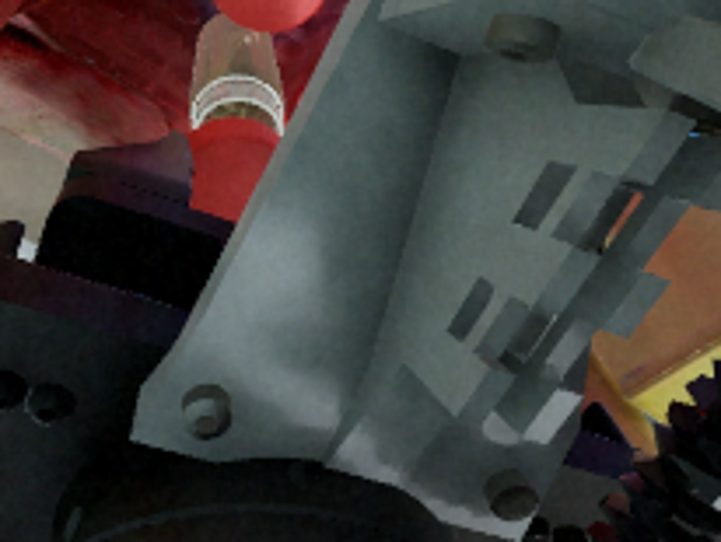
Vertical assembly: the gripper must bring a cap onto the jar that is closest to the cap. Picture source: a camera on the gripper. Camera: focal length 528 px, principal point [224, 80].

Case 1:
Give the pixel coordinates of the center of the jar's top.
[238, 138]
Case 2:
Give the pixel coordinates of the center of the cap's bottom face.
[232, 178]
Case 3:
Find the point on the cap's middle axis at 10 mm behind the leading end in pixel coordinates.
[234, 192]
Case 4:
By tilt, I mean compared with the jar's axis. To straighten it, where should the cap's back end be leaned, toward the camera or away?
It should be leaned away from the camera.
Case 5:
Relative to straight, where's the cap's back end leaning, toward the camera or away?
It's leaning toward the camera.
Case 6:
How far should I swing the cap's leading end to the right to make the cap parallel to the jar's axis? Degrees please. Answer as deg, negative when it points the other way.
4
